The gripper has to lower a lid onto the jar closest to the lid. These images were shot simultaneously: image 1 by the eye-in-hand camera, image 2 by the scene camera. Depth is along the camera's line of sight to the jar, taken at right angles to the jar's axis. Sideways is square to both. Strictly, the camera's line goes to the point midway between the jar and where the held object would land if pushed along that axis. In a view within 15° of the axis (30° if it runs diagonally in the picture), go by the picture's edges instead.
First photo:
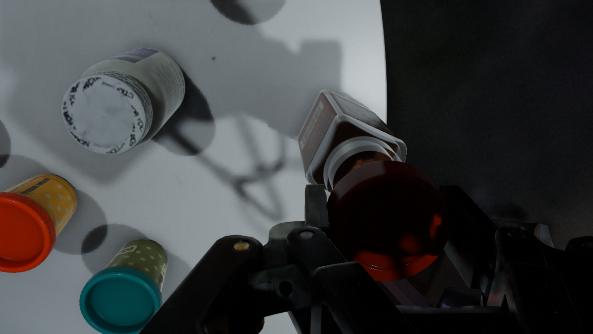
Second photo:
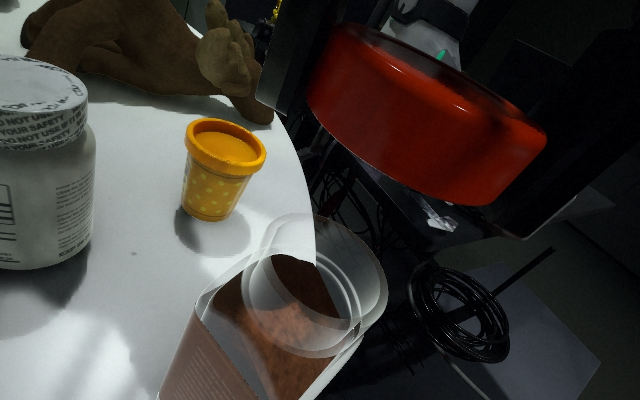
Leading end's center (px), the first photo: (382, 213)
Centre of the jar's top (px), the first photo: (367, 184)
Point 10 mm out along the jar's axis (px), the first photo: (372, 192)
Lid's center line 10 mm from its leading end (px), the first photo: (387, 226)
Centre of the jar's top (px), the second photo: (327, 261)
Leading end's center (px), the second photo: (402, 135)
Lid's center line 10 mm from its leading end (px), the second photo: (429, 91)
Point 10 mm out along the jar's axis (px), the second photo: (345, 237)
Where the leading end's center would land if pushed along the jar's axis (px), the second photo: (322, 249)
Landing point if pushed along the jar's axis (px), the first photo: (362, 177)
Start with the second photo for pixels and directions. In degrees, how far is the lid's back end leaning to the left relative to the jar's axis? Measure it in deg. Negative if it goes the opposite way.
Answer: 2
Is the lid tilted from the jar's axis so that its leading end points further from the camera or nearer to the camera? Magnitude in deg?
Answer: Further, 2 degrees
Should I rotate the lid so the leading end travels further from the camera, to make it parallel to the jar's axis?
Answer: No
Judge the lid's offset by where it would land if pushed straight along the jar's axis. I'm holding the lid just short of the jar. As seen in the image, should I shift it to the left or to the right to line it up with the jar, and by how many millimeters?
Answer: To the right, 3 mm
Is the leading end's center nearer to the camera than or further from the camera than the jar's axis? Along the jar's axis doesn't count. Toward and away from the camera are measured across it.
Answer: Further
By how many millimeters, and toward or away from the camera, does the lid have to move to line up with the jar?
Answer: 3 mm toward the camera.
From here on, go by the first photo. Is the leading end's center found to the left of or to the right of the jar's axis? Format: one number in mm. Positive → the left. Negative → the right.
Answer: 0
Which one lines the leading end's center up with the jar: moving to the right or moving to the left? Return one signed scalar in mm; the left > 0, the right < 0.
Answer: 0
